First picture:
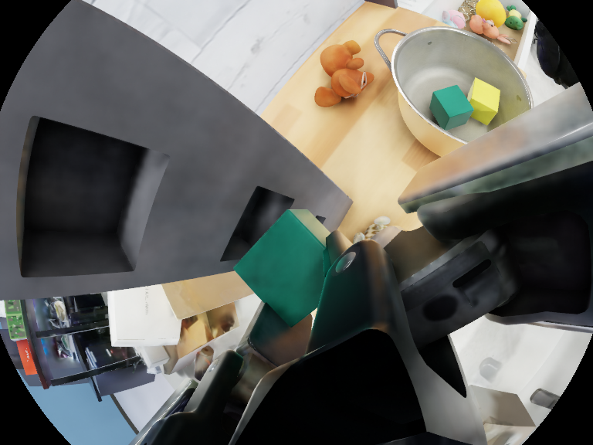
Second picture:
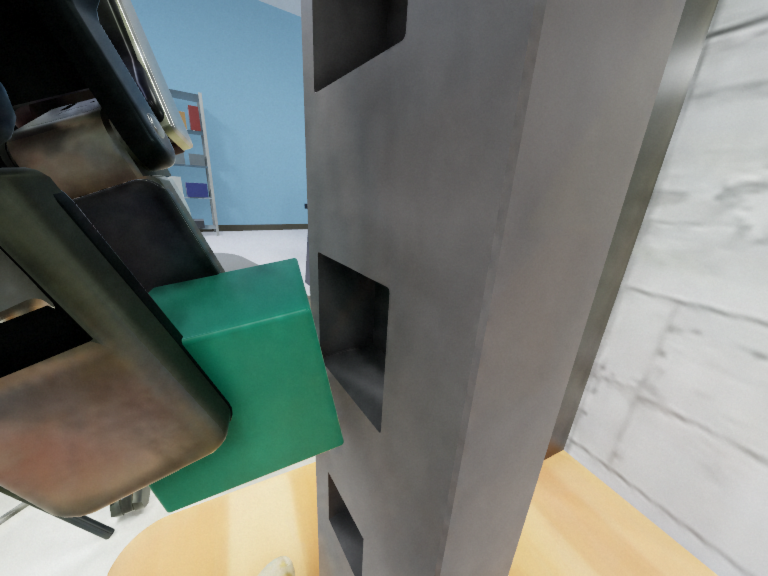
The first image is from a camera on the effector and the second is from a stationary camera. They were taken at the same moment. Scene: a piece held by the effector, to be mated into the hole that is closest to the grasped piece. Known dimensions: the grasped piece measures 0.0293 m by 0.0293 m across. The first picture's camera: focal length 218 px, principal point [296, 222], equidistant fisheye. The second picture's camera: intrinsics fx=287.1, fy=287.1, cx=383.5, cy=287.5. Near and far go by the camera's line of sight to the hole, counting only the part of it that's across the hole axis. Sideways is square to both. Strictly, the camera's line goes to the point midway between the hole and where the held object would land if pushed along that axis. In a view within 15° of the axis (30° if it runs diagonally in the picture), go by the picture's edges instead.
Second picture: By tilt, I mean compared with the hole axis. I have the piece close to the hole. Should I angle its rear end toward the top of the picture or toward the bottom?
Top
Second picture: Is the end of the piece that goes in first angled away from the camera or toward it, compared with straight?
toward
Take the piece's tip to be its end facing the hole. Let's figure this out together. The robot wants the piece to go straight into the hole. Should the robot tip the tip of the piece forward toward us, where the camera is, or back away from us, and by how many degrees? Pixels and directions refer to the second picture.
Back away from us, 18 degrees.
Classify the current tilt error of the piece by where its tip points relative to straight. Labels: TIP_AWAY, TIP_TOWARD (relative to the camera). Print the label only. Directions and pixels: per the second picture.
TIP_TOWARD
